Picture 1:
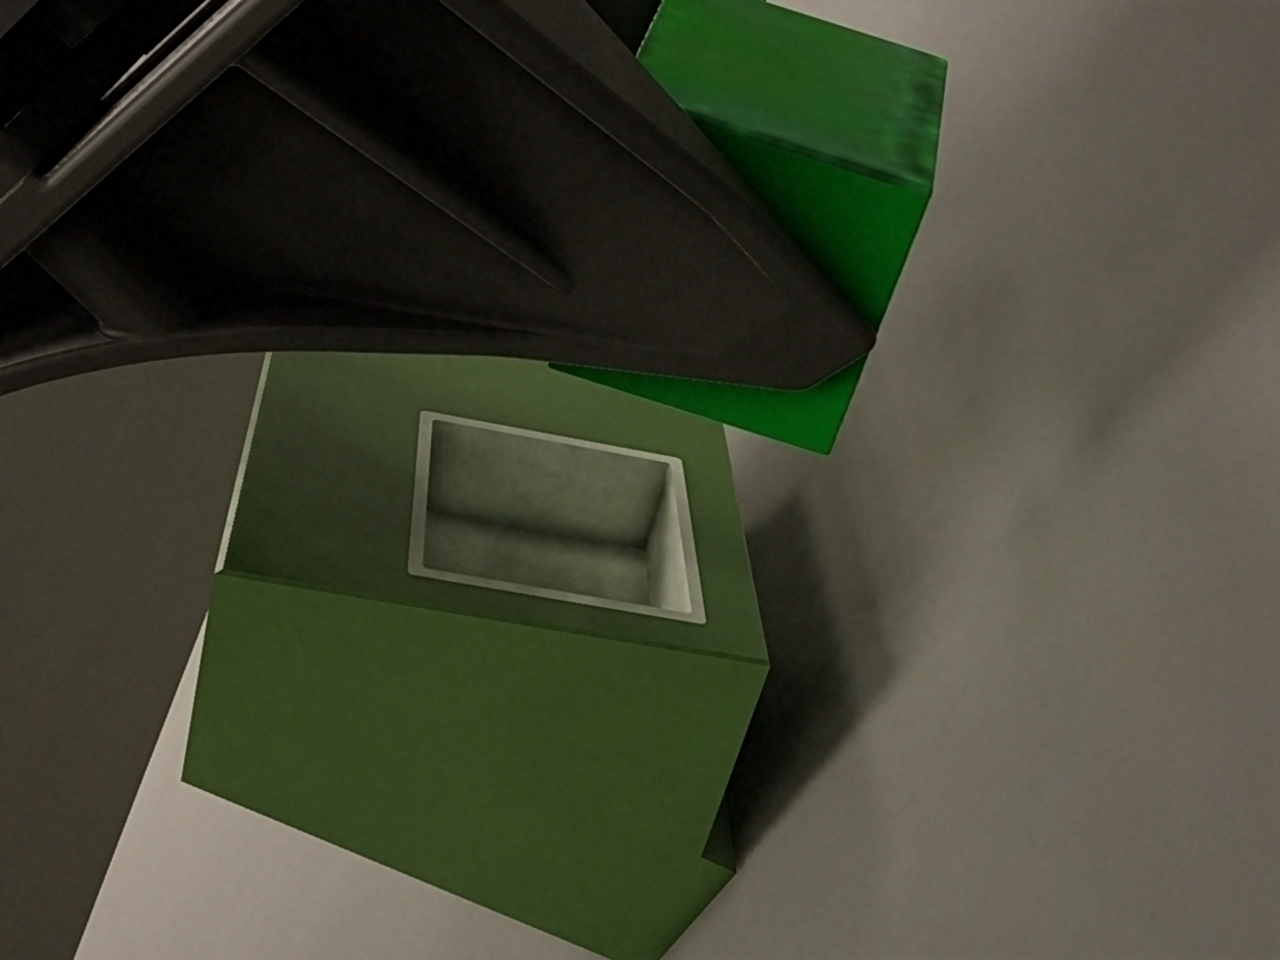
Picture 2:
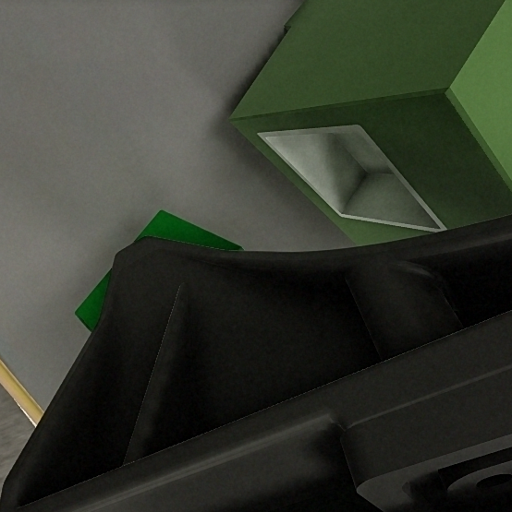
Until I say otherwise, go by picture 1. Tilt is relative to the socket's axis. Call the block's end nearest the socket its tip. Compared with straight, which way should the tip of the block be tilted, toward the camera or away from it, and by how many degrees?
Toward the camera, 6.1°
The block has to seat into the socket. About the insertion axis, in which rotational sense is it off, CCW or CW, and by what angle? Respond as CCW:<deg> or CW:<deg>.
CW:12.7
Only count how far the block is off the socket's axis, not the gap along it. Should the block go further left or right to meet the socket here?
left
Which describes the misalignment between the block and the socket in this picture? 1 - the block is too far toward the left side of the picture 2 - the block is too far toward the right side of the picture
2
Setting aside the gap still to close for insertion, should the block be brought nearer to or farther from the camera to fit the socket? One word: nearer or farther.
farther
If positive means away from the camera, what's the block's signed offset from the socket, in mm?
-5.8 mm
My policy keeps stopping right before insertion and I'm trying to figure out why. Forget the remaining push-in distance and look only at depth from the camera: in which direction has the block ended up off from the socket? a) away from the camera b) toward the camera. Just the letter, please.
b
